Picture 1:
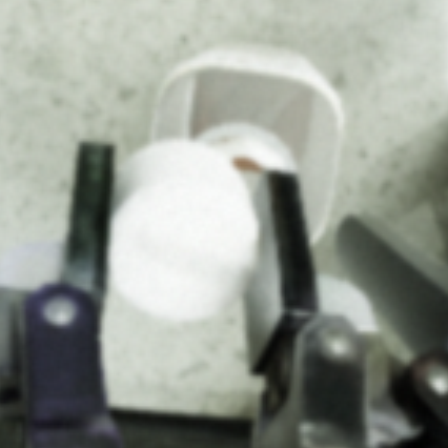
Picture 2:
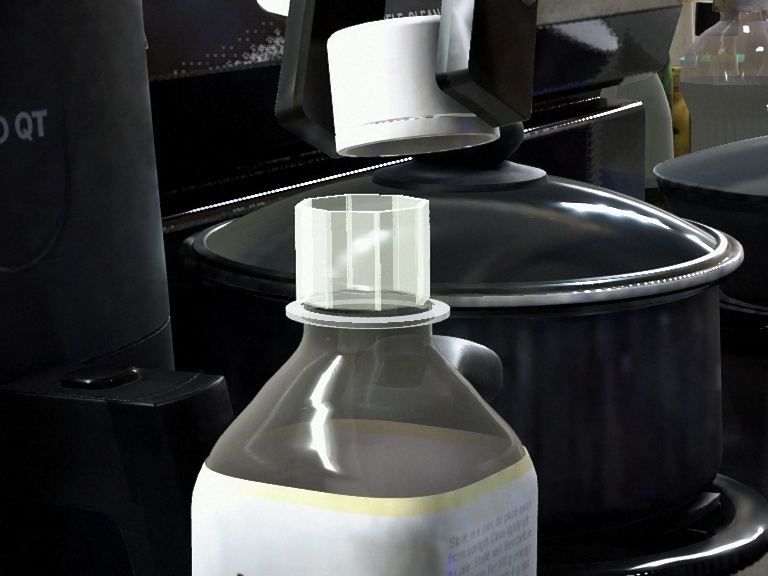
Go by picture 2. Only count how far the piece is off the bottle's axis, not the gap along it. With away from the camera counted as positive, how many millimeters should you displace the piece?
7 mm
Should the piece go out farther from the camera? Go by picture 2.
Yes
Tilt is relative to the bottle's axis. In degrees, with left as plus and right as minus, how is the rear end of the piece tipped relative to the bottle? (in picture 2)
+5°
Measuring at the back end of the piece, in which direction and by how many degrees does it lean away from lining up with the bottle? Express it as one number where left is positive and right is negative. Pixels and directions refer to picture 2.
+5°
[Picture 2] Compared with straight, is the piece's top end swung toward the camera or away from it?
The top end is swung away from the camera.
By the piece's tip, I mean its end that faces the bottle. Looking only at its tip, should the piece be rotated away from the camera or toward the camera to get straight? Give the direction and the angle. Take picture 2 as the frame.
Away from the camera, 11°
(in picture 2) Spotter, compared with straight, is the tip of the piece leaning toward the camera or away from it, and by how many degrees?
Toward the camera, 11°
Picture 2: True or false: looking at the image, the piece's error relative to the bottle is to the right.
True
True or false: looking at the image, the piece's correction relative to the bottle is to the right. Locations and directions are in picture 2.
False
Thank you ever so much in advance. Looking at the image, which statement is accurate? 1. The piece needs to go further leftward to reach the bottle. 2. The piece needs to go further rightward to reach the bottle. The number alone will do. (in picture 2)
1
